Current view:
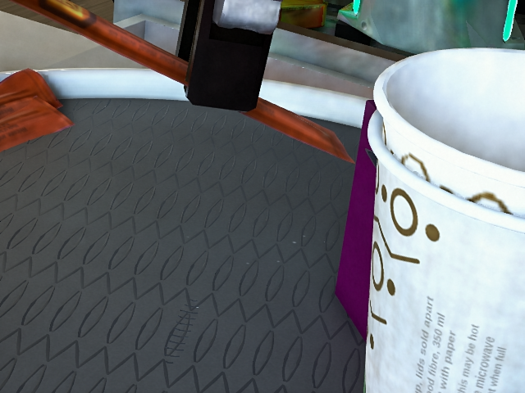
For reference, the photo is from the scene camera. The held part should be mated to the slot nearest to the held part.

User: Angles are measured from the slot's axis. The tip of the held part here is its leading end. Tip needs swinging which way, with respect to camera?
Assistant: Toward the camera.
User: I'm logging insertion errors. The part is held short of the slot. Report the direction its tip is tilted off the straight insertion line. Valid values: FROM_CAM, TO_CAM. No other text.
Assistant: FROM_CAM
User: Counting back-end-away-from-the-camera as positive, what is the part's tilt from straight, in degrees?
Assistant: -6 degrees
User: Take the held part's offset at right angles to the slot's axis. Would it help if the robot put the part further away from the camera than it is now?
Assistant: Yes
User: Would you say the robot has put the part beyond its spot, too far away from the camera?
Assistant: No
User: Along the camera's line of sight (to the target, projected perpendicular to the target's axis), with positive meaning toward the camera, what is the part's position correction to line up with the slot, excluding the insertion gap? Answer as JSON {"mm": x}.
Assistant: {"mm": -5}
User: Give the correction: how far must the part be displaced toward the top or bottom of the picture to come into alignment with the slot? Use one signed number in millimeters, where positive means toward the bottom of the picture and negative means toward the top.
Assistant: +7 mm
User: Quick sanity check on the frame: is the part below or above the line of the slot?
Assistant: Above
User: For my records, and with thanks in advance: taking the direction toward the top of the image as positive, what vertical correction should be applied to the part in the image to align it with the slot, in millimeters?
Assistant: -7 mm
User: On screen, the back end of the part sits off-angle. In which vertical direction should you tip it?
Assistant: Down
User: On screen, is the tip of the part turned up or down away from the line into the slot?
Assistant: down
